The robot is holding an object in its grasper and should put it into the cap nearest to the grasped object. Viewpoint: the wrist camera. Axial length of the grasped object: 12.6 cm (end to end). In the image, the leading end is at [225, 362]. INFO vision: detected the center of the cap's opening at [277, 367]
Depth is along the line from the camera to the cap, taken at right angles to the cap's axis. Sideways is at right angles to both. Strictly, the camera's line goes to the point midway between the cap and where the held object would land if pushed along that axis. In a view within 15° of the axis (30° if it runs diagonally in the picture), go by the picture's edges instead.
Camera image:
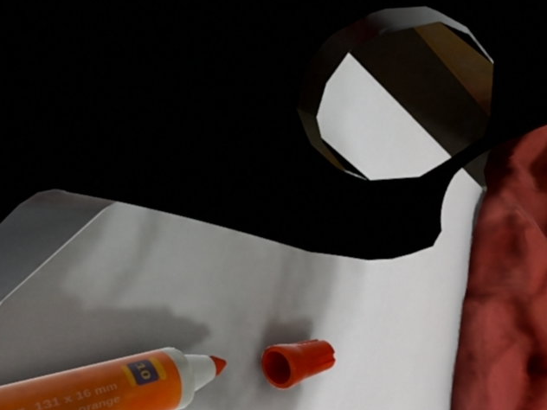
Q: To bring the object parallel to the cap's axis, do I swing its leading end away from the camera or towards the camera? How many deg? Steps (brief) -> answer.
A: Leading end at [225, 362]
50 mm back along its center line: [88, 402]
If it were straight, that would be at [80, 400]
The difference has a component of 6.9 px towards the camera
At about 1.83 px/mm, that's 6.9 / 1.83 = 3.8 mm
Its tail end leans asin(3.8 / 50) = 4° that way, so its leading end points away from the camera
Answer: towards, 4°
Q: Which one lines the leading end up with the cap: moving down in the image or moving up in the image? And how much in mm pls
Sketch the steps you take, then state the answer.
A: Leading end at [225, 362], cap at [277, 367]
Gap along the axis ≈ 27.8 mm
Pushed straight in, it lands at [282, 347]
Its miss has a component of 18.0 px up in the image
Scale that way ≈ 3.08 px/mm
Offset = 18.0 / 3.08 = 5.8 mm
Answer: down, 5.8 mm
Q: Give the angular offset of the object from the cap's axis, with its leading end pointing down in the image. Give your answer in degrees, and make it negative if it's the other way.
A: -1
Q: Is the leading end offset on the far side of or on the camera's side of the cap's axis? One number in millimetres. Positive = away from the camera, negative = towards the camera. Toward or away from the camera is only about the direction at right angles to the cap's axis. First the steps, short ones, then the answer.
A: Leading end at [225, 362], cap at [277, 367]
Gap along the axis ≈ 27.8 mm
Pushed straight in, it lands at [282, 347]
Its miss has a component of 12.0 px towards the camera
Scale that way ≈ 2.21 px/mm
Offset = 12.0 / 2.21 = 5.4 mm
Answer: -5.4
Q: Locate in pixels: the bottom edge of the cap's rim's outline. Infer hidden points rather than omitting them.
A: [282, 384]
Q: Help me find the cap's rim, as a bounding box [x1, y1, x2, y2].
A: [264, 351, 290, 384]
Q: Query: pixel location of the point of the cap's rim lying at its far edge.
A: [265, 370]
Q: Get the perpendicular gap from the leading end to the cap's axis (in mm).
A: 8.0 mm
